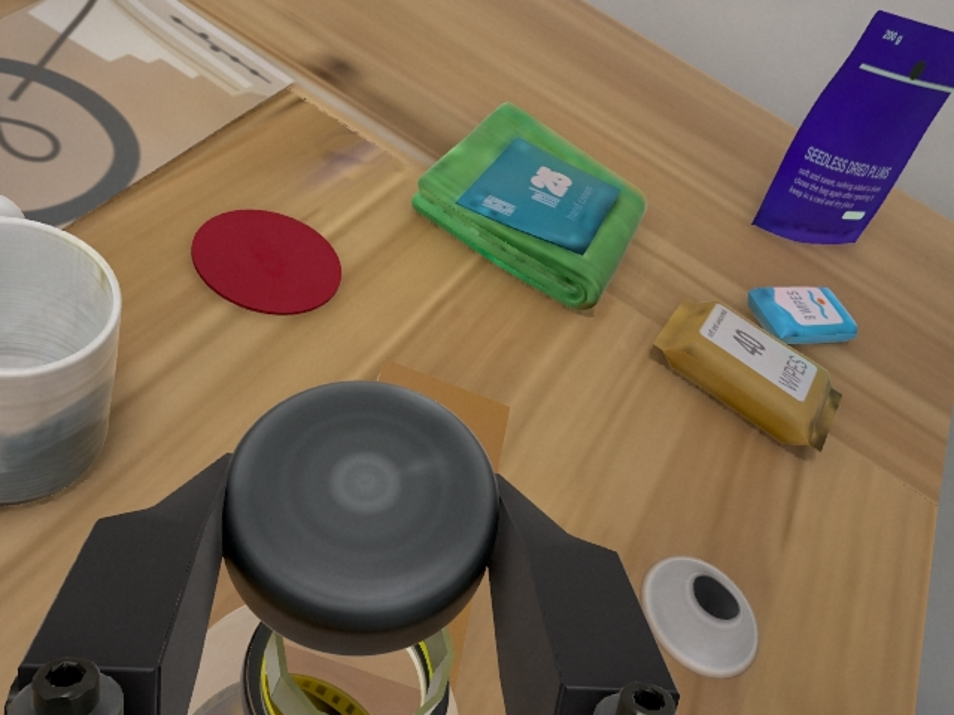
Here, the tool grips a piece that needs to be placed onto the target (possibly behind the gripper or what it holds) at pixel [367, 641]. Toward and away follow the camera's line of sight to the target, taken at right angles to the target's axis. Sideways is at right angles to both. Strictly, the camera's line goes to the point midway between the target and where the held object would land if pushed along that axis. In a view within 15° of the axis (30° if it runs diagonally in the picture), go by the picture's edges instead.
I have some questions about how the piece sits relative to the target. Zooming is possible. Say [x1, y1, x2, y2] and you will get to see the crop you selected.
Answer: [20, 175, 560, 715]
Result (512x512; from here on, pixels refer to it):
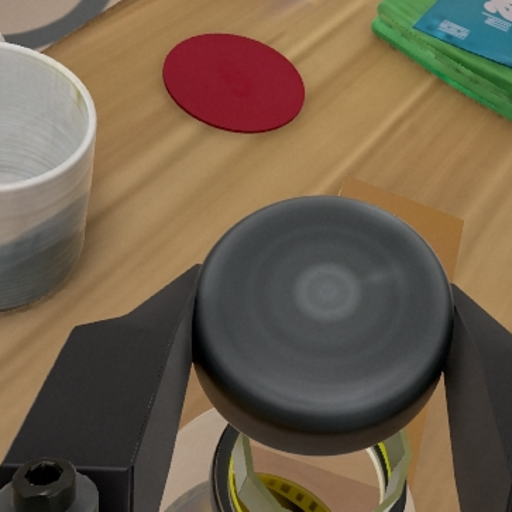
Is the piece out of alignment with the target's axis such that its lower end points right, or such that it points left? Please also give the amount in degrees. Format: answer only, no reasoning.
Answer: Right, 7 degrees
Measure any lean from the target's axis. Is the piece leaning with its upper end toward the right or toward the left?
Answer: Its upper end is leaning toward the left.
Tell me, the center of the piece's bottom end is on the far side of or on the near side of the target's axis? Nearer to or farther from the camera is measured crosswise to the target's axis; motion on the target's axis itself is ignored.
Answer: Near side
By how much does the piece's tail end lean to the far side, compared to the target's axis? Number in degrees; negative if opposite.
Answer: -9
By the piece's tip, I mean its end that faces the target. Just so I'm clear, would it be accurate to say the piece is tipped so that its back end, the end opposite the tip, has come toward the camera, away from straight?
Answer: Yes
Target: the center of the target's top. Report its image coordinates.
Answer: (329, 442)
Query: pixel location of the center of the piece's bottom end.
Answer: (321, 333)
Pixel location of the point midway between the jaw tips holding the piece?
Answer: (325, 286)
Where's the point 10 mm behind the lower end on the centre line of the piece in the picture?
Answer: (326, 302)
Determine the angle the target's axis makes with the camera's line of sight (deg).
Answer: 29 degrees
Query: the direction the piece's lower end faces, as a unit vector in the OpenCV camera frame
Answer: [-0.17, 0.61, 0.78]
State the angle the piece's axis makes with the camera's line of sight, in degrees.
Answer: 27 degrees
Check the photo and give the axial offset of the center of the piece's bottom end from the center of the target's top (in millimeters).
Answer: 42.5 mm
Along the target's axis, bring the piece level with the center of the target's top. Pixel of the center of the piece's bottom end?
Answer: (265, 448)
